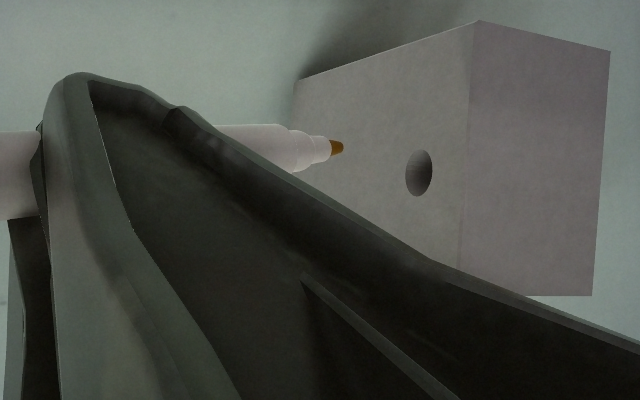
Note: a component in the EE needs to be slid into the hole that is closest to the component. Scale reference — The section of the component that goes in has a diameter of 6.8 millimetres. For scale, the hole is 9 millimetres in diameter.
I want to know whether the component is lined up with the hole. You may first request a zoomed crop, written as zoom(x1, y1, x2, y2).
zoom(170, 30, 510, 370)
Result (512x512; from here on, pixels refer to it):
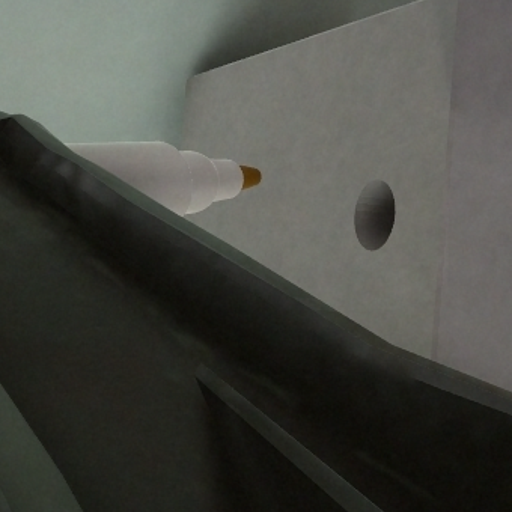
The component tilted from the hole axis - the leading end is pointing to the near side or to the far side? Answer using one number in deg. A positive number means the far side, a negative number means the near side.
28
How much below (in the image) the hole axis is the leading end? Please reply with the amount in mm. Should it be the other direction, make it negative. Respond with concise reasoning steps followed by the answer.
Leading end at x=255, y=176, hole at x=374, y=215
Gap along the axis ≈ 16.8 mm
Pushed straight in, it lands at x=374, y=190
Its miss has a component of 24.5 px toward the top of the picture
Scale that way ≈ 7.99 px/mm
Offset = 24.5 / 7.99 = 3.1 mm
Answer: -3.1
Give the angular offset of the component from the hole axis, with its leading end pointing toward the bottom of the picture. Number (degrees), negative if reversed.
-7
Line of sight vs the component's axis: 35°
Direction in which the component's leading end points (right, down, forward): [0.60, -0.11, 0.79]
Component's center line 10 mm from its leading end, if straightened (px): x=177, y=167
